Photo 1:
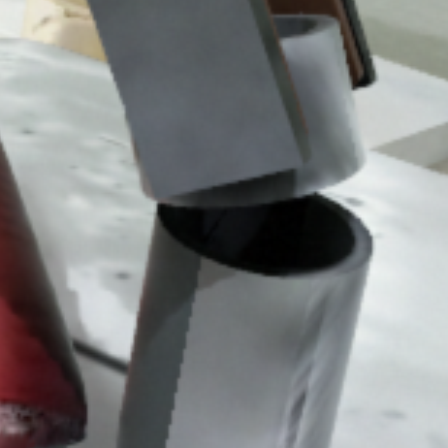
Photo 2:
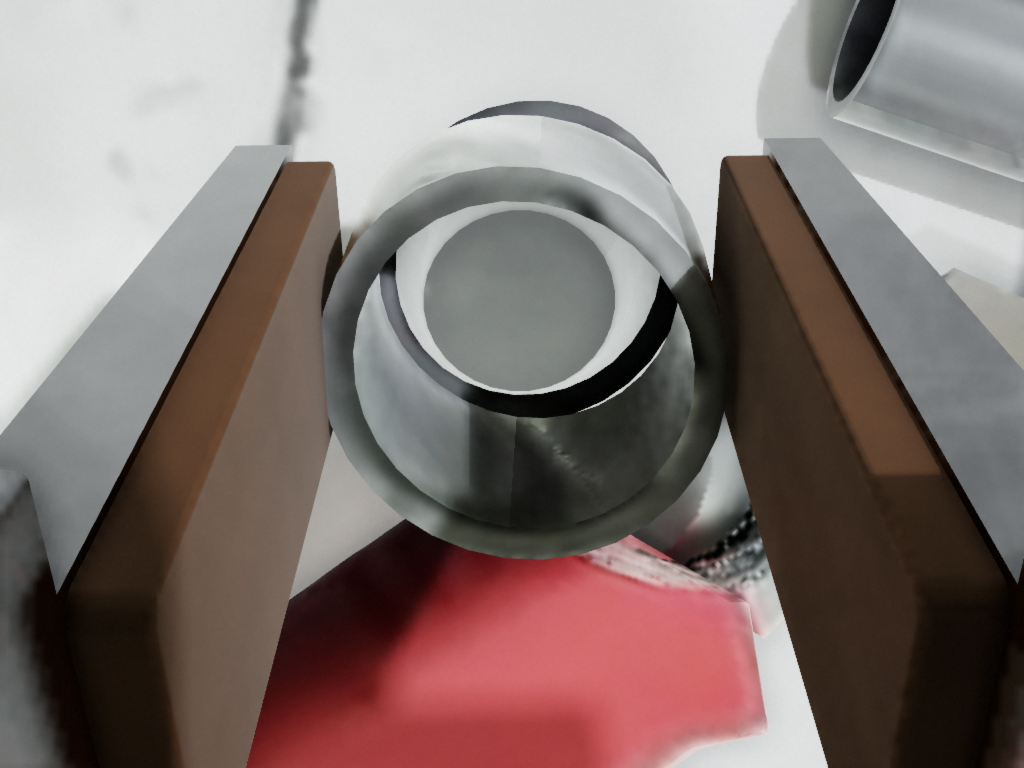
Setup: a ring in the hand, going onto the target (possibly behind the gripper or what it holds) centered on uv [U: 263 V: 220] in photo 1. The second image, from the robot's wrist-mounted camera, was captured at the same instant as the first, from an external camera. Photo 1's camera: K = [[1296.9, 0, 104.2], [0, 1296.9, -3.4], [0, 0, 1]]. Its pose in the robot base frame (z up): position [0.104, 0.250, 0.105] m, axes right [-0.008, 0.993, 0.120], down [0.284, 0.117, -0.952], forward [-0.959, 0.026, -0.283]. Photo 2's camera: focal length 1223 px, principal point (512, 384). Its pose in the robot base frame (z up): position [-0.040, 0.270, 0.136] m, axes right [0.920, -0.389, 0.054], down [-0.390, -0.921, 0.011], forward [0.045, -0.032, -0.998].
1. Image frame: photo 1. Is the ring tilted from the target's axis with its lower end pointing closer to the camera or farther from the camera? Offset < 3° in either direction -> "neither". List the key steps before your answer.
If it were straight, the ring would be seen about 67° from end-on
It's seen about 76° from end-on
Its upper end leans 76 - 67 = 9° farther from the camera, so its lower end points closer to the camera
Final answer: closer
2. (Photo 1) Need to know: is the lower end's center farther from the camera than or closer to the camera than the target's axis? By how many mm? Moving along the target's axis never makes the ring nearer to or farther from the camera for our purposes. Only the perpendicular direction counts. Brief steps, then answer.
Lower end at (255, 177), target at (263, 220)
Gap along the axis ≈ 4.6 mm
Pushed straight on, it lands at (249, 214)
Its miss has a component of 3.4 px farther from the camera
Scale that way ≈ 3.71 px/mm
Offset = 3.4 / 3.71 = 0.9 mm
Final answer: 0.9 mm farther
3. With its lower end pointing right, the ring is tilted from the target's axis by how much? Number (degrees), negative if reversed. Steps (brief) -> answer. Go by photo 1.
Lower end at (255, 177)
10 mm back along its center line: (240, 92)
If it were straight, that would be at (268, 96)
The difference has a component of 29.4 px left
At about 8.92 px/mm, that's 29.4 / 8.92 = 3.3 mm
Its upper end leans asin(3.3 / 10) = 19° that way, so its lower end points right
Final answer: 19
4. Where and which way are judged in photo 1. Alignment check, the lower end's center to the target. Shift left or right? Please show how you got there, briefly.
Lower end at (255, 177), target at (263, 220)
Gap along the axis ≈ 4.6 mm
Pushed straight on, it lands at (249, 214)
Its miss has a component of 15.5 px left
Scale that way ≈ 8.79 px/mm
Offset = 15.5 / 8.79 = 1.8 mm
Final answer: right
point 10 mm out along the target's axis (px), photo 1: (277, 140)
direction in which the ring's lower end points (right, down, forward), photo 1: [0.18, 0.98, 0.08]
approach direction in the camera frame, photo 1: [-0.12, 0.95, 0.28]
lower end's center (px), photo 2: (527, 282)
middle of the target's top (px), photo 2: (530, 262)
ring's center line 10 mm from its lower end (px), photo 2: (527, 325)
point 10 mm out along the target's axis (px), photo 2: (540, 249)
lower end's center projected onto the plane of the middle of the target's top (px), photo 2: (523, 286)
